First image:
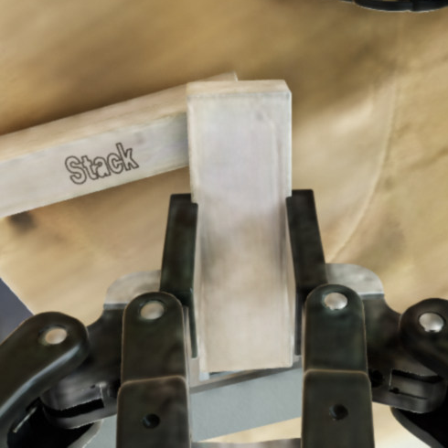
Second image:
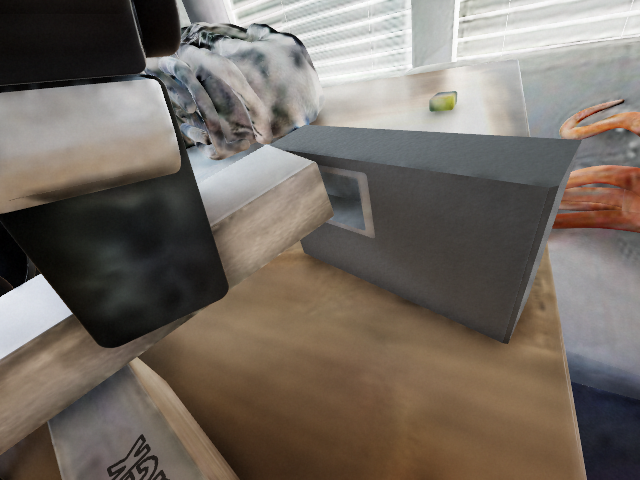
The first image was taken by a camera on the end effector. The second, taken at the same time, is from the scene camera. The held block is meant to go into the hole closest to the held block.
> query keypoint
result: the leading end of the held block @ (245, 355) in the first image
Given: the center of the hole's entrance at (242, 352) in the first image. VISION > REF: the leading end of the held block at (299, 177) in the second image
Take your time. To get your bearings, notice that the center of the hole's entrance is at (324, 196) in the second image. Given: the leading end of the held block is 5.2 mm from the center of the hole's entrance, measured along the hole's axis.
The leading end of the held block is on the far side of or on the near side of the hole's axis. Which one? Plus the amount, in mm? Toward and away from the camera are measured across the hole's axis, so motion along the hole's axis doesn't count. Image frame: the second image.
near side, 3 mm

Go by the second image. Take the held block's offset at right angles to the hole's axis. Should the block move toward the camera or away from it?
away

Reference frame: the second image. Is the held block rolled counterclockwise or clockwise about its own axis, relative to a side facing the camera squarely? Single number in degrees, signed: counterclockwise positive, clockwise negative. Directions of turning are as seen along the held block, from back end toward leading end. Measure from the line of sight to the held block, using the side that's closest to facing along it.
-27.6

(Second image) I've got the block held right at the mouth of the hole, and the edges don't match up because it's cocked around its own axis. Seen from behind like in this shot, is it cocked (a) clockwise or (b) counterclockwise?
b

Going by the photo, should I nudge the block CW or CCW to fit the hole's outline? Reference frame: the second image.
Nudge it 1.5° CW.

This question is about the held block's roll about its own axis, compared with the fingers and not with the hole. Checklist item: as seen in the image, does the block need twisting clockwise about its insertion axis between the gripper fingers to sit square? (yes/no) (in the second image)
Yes

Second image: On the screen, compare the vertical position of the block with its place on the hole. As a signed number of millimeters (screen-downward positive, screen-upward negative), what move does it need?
+8 mm

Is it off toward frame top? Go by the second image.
Yes

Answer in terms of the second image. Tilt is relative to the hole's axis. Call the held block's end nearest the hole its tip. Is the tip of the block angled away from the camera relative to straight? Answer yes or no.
no

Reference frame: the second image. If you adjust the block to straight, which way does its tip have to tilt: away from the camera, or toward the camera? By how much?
Away from the camera, 13.3 degrees
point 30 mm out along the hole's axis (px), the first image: (216, 266)
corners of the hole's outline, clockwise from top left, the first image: (199, 346), (283, 326), (288, 359), (199, 381)
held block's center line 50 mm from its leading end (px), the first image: (240, 184)
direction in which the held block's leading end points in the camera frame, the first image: [0.01, 0.94, 0.34]
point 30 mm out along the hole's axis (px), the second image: (239, 263)
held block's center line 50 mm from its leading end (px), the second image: (107, 299)
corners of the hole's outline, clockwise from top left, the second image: (285, 164), (357, 178), (365, 231), (300, 209)
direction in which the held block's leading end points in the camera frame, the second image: [0.77, -0.57, 0.29]
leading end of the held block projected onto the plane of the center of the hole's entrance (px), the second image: (313, 168)
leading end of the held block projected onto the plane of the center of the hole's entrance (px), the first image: (249, 370)

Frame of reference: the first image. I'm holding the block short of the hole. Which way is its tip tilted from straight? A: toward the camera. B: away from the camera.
A

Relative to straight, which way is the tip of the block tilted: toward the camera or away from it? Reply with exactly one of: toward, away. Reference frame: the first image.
toward
